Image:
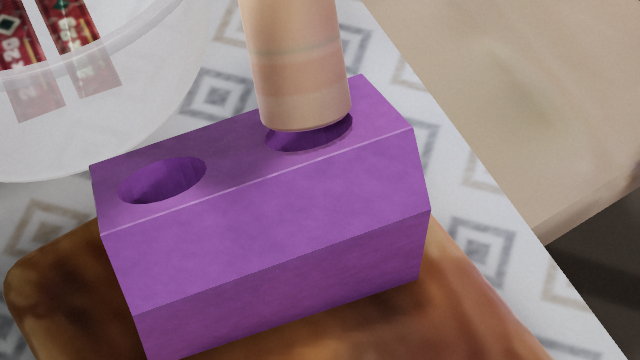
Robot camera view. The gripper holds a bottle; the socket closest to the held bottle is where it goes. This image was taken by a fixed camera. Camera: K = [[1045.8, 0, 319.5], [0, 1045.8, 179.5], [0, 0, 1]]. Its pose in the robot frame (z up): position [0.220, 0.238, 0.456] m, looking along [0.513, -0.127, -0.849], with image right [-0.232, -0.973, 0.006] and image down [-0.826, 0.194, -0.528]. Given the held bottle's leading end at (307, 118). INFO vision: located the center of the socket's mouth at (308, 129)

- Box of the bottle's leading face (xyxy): [264, 104, 349, 133]
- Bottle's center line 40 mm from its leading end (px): (290, 21)
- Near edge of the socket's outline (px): (313, 148)
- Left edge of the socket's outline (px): (264, 141)
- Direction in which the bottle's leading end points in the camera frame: [0.16, 0.92, 0.35]
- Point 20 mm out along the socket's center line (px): (296, 85)
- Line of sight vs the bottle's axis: 73°
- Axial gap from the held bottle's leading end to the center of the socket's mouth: 8 mm
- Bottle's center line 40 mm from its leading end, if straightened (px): (282, 26)
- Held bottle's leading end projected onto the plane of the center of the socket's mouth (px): (312, 136)
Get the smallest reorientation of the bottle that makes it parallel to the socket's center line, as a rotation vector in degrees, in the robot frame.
[-4, -6, 4]
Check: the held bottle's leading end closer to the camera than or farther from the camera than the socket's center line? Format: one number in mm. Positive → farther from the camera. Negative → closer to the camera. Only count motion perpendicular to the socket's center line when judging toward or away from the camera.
-8
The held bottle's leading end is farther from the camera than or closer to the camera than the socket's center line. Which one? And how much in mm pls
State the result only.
Closer, 8 mm
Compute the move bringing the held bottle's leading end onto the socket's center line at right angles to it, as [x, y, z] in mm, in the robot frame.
[6.8, 0.1, -4.3]
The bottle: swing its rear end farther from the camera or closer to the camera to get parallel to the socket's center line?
Closer
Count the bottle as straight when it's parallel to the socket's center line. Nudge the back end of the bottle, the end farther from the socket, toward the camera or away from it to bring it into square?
Toward the camera
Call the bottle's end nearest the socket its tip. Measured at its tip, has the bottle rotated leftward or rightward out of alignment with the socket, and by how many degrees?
Leftward, 5°
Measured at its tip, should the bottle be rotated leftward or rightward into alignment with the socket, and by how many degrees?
Rightward, 5°
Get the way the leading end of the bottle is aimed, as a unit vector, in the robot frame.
[-0.62, -0.02, -0.78]
